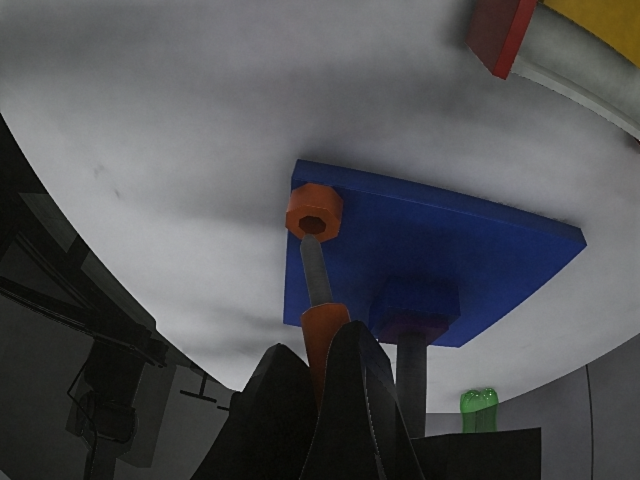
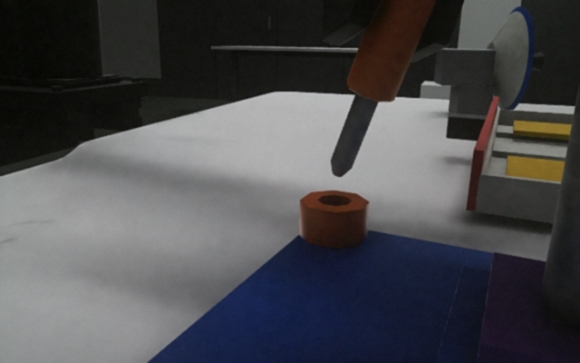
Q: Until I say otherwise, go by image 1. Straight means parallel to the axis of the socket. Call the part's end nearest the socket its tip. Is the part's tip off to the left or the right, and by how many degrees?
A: The left, 19°

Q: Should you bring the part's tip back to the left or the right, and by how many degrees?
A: The right, 19°

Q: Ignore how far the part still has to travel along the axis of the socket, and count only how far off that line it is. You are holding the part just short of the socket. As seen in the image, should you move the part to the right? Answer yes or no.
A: Yes

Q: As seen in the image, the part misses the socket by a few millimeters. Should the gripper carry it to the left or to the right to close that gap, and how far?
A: To the right, 0.7 mm

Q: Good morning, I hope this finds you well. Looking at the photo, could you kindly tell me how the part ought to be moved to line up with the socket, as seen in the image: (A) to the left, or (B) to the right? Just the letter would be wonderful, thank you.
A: B

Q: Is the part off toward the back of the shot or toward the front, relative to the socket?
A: Toward the front

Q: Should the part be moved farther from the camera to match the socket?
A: Yes

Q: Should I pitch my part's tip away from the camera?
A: Yes.

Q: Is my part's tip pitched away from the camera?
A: No.

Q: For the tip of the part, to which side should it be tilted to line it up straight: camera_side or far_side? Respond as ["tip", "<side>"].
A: ["tip", "far_side"]
